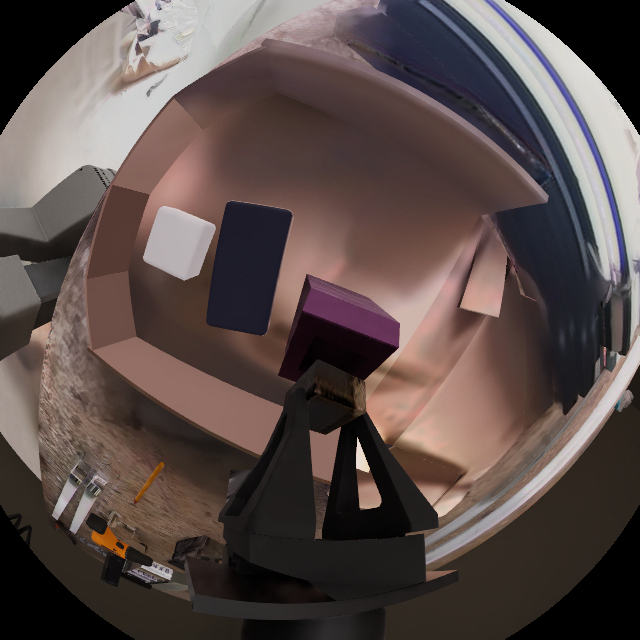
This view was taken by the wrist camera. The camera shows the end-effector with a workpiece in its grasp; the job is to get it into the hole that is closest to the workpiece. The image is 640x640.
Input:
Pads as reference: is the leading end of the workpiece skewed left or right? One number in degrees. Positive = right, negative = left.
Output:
2
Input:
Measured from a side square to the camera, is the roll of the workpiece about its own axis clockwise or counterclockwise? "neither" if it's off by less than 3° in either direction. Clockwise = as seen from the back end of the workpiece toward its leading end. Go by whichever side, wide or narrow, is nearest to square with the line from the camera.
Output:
clockwise
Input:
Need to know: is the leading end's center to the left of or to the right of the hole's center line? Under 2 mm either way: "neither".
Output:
neither
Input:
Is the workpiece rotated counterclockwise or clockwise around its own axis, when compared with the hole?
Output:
clockwise
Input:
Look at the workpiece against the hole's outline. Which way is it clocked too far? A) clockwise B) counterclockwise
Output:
A
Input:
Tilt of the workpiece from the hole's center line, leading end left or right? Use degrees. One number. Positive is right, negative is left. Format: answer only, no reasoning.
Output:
-7
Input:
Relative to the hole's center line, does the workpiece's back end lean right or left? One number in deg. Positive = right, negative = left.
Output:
7
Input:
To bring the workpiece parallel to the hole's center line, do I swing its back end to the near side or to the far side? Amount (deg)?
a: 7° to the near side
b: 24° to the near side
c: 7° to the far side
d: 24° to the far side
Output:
c
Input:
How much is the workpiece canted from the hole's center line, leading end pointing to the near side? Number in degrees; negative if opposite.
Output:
-7
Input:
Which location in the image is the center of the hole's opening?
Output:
(330, 365)
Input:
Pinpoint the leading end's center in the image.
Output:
(323, 387)
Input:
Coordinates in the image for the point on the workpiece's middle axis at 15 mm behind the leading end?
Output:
(320, 409)
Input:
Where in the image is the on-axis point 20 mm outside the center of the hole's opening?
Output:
(323, 393)
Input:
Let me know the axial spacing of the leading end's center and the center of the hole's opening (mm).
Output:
16
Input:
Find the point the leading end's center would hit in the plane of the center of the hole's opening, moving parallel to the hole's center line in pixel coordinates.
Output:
(329, 364)
